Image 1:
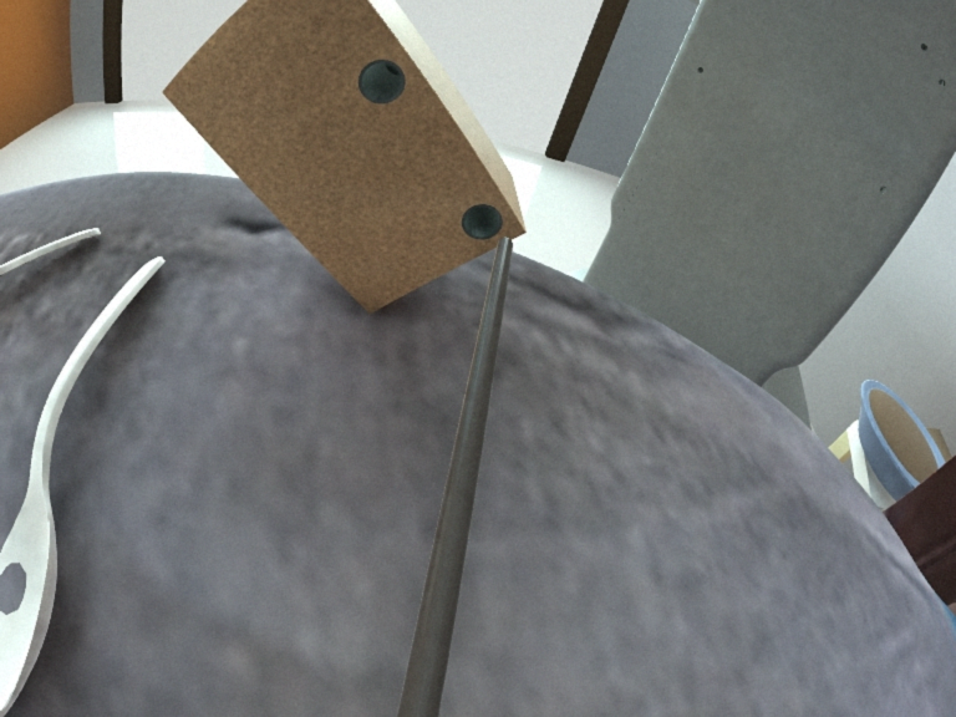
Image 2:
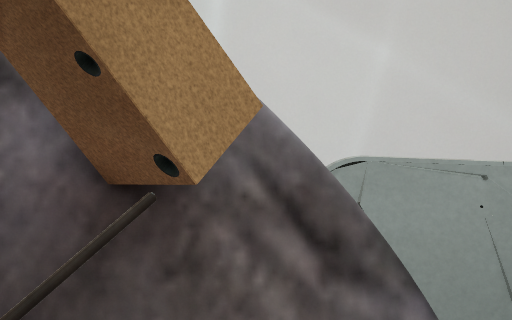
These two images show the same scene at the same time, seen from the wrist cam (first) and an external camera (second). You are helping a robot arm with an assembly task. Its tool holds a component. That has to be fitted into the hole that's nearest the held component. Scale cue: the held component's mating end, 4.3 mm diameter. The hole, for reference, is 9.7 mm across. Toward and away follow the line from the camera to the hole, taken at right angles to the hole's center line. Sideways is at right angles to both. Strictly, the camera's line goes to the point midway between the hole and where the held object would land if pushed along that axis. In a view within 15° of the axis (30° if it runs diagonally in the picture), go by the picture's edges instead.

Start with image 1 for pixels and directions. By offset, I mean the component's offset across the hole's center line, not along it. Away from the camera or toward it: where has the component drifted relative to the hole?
Toward it

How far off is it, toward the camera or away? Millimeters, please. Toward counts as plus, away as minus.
+1.0 mm

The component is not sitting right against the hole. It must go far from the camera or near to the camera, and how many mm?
Far from the camera, by 1.0 mm.

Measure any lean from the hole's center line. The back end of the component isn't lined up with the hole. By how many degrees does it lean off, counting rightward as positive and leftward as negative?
-10°

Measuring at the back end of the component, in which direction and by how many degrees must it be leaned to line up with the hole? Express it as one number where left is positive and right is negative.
-10°

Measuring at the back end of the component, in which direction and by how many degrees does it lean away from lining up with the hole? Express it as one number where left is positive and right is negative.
+10°

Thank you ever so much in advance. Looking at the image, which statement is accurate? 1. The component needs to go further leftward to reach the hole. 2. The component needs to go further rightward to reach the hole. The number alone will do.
1

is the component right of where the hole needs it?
yes

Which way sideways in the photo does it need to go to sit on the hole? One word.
left
